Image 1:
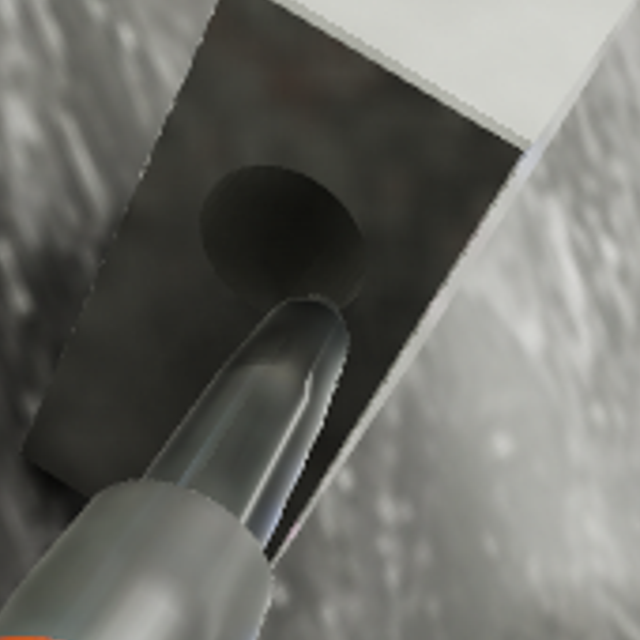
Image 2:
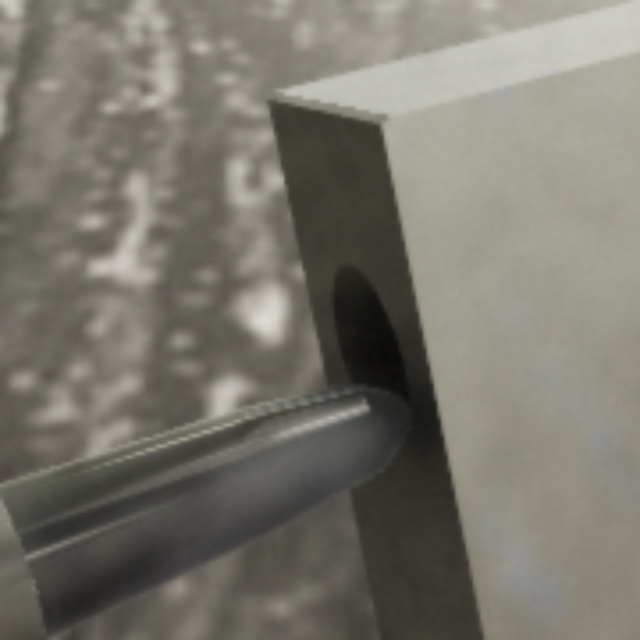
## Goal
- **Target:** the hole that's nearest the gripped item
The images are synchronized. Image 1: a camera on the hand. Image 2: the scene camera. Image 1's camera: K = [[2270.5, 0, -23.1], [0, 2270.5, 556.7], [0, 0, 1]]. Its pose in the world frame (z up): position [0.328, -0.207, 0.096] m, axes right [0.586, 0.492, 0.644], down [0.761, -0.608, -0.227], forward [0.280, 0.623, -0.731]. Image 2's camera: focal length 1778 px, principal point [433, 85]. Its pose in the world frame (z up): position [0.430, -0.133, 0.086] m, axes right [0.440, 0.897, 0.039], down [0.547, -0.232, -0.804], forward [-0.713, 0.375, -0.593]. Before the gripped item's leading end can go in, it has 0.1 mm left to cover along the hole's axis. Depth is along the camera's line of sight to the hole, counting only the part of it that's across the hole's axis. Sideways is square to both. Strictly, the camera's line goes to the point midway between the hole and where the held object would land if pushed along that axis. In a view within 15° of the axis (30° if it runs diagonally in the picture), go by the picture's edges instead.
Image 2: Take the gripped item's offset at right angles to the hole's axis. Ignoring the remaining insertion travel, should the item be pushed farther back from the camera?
Yes.

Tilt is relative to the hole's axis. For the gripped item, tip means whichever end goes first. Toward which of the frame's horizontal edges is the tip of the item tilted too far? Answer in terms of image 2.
Toward the top edge

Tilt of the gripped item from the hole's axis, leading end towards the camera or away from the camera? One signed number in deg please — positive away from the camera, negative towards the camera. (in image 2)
3

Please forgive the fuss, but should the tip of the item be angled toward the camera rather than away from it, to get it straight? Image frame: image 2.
Yes
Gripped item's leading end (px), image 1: [322, 308]
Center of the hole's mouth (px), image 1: [281, 244]
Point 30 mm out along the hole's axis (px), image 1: [46, 545]
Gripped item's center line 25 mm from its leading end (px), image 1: [162, 581]
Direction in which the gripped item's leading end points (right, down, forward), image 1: [0.44, -0.66, 0.61]
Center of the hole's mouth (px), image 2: [369, 354]
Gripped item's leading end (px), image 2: [404, 411]
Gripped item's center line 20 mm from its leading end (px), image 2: [66, 545]
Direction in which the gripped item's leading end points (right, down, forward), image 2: [0.86, -0.26, 0.43]
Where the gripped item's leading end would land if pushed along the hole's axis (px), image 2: [405, 411]
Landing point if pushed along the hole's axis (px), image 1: [323, 307]

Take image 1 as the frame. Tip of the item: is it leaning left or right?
Left.

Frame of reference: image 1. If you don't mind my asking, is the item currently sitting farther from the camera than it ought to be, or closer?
farther

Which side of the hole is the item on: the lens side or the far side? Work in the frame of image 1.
the far side

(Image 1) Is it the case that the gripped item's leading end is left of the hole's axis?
No

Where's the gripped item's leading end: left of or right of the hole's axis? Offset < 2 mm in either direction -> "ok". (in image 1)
Right
